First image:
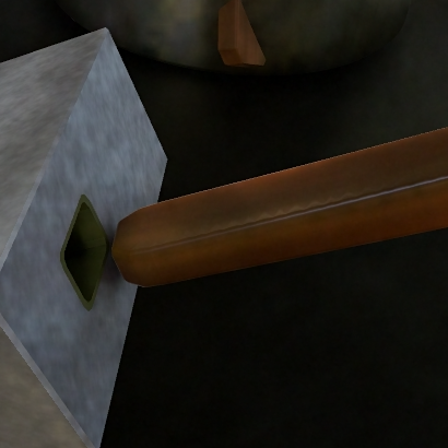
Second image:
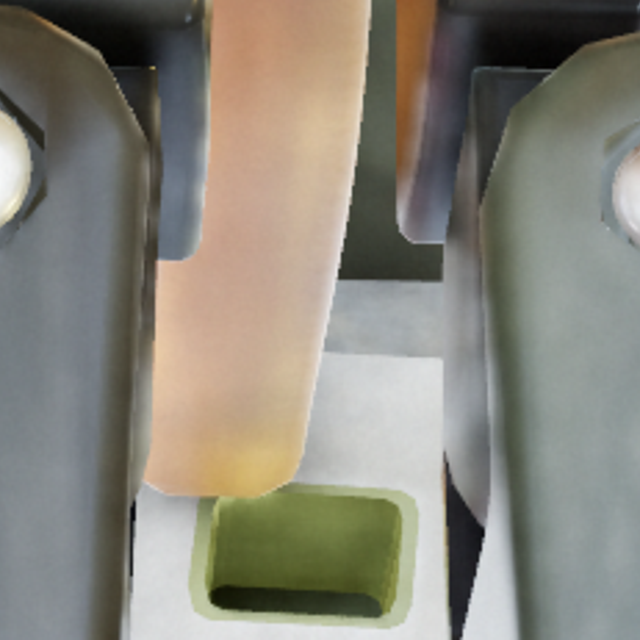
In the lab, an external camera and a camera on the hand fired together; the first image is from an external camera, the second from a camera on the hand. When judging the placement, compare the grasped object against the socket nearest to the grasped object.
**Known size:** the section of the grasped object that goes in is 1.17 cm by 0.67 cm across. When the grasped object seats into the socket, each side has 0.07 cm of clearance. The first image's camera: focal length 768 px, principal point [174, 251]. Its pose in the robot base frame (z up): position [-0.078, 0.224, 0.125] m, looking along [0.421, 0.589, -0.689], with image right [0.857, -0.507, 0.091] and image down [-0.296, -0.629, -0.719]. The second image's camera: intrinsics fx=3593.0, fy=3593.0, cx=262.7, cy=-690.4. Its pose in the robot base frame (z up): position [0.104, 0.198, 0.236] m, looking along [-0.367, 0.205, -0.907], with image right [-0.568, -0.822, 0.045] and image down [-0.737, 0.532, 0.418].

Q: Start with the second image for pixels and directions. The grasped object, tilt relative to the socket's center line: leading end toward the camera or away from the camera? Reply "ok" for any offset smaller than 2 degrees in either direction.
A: ok

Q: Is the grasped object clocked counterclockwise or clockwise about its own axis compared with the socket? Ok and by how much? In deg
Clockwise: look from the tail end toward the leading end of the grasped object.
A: Counterclockwise, 2 degrees

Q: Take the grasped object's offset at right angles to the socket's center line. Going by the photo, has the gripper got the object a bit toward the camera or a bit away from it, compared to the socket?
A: A bit away from the camera, 5 mm.

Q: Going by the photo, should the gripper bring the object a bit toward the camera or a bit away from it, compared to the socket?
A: A bit toward the camera, 5 mm.

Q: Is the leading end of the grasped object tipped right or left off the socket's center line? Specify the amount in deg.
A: 0 degrees
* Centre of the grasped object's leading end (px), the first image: [120, 251]
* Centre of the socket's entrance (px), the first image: [86, 250]
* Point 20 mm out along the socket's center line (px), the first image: [231, 216]
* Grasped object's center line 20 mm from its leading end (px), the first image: [257, 221]
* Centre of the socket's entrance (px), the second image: [304, 553]
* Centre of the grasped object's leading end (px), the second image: [216, 457]
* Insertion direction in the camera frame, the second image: [-0.04, 0.62, 0.78]
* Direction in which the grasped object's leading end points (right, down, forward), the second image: [-0.04, 0.63, 0.78]
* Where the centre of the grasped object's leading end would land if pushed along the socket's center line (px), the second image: [215, 462]
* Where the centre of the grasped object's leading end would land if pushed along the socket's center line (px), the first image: [113, 253]

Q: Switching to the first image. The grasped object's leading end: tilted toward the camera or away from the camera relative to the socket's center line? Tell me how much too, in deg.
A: 0 degrees

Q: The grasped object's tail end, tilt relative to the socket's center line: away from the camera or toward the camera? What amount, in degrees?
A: 0 degrees
